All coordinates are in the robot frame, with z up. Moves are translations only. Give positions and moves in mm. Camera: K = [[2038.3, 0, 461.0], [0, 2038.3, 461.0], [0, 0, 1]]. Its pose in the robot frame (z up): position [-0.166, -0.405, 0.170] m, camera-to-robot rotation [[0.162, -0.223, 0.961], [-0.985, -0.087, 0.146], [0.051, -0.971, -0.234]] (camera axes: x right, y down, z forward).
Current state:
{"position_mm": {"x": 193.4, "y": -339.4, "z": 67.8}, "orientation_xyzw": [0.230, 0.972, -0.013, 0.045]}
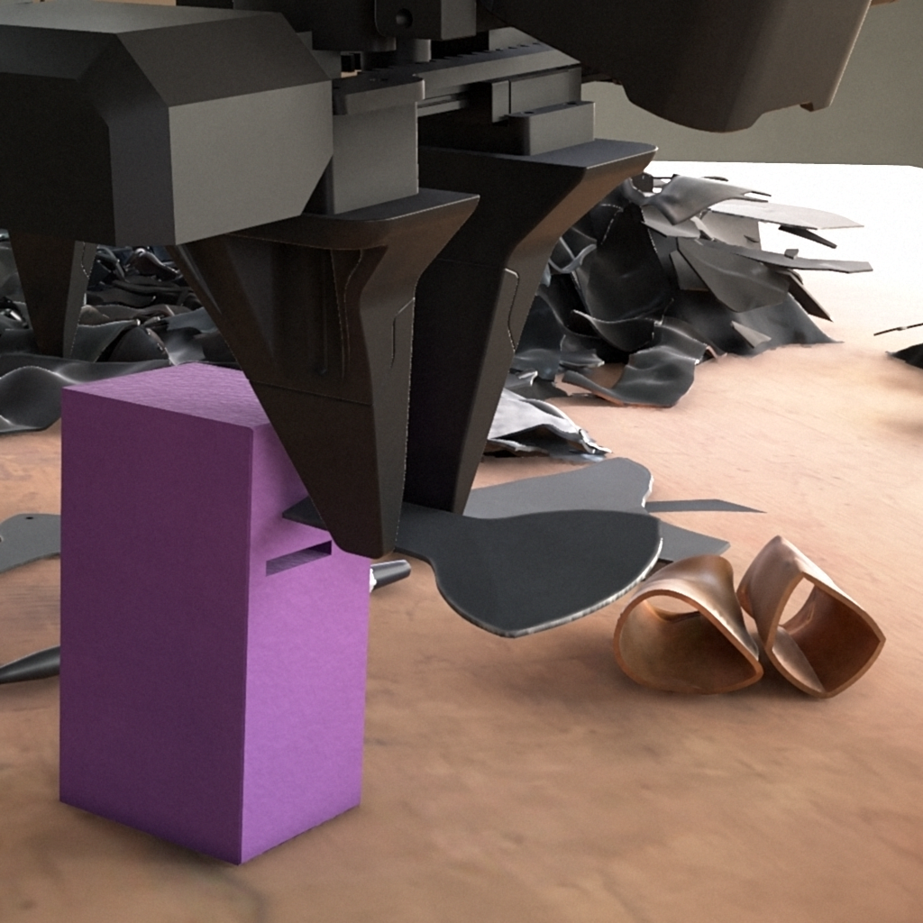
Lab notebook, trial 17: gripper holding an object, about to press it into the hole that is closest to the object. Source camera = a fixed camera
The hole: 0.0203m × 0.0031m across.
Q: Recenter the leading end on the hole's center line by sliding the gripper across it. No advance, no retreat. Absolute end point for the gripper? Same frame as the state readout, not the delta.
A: {"x": 193.3, "y": -339.4, "z": 56.3}
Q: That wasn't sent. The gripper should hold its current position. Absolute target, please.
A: {"x": 193.4, "y": -339.4, "z": 67.8}
